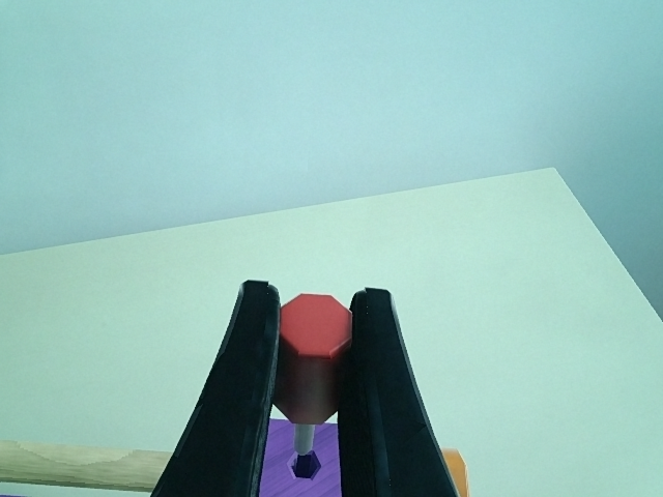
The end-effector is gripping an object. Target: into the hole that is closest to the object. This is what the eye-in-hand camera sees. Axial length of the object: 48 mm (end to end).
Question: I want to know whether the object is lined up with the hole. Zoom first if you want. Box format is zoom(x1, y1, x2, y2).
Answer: zoom(220, 327, 390, 497)
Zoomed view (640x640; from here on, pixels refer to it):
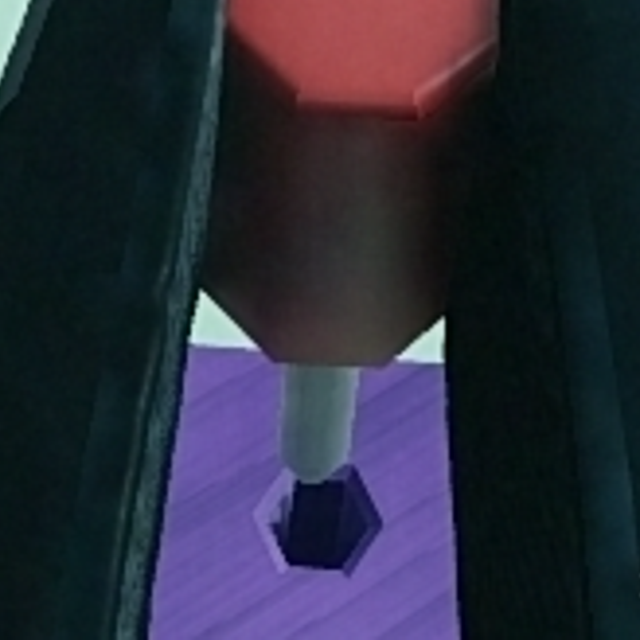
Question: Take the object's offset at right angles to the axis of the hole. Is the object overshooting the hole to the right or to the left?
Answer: left
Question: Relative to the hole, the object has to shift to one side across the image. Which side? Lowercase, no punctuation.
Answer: right
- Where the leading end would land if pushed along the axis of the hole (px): [299, 544]
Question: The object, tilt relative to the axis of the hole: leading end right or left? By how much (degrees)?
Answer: Right, 1.1°
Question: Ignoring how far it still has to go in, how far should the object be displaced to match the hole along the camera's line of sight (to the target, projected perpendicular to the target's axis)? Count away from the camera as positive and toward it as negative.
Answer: +2 mm
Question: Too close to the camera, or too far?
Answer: Too close.
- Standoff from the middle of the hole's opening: 13 mm
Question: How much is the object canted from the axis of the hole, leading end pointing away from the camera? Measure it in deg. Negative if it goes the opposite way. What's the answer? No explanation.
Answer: -3.8
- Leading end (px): [310, 467]
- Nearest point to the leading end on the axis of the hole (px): [330, 440]
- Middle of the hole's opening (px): [318, 518]
